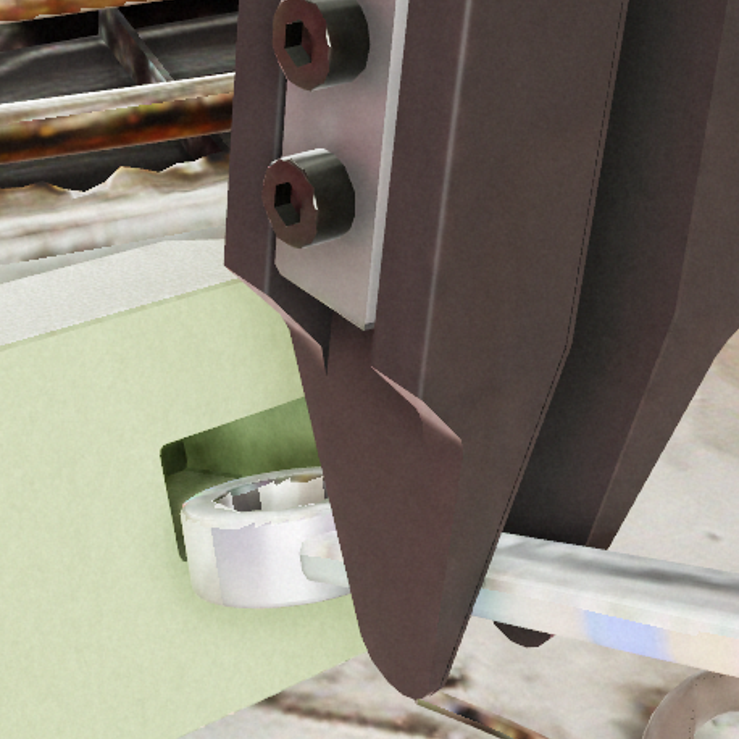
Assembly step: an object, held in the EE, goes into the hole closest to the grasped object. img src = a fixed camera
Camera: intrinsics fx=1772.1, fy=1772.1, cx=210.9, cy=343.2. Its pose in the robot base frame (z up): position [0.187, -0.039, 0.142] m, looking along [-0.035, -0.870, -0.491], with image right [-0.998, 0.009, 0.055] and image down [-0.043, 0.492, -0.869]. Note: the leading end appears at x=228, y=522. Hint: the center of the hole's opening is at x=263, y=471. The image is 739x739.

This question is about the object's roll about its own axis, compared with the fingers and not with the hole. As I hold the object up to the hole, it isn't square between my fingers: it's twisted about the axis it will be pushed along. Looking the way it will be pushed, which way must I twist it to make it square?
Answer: Counterclockwise
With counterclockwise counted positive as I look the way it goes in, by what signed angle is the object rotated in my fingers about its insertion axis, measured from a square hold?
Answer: -3°
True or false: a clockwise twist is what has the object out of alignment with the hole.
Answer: True
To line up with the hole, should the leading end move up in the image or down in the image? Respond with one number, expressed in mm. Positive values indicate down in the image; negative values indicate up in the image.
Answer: -5.1
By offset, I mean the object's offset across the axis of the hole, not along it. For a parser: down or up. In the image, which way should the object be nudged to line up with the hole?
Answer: up
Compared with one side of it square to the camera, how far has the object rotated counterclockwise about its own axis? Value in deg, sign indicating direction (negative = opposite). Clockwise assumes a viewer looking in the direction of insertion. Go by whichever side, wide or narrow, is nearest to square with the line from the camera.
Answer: 23
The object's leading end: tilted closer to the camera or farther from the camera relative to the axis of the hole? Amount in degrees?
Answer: 0°
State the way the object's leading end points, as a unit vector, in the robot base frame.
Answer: [0.55, -0.73, -0.41]
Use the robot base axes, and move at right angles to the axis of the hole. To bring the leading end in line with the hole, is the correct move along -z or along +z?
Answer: +z
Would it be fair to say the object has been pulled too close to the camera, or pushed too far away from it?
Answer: pulled
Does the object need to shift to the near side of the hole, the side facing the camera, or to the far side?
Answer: far
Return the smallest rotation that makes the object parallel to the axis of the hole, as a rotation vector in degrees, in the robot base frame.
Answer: [0, 0, 0]
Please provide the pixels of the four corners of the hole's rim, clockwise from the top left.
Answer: x=157, y=446, x=340, y=384, x=359, y=494, x=180, y=564
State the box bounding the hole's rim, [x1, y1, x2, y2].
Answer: [157, 384, 359, 564]
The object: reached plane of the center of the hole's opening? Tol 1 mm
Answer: no
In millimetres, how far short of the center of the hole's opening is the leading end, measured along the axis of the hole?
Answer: 3.0 mm
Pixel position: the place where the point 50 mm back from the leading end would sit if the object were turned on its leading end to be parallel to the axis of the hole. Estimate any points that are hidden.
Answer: x=672, y=605
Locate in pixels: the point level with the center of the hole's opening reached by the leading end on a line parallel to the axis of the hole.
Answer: x=209, y=518
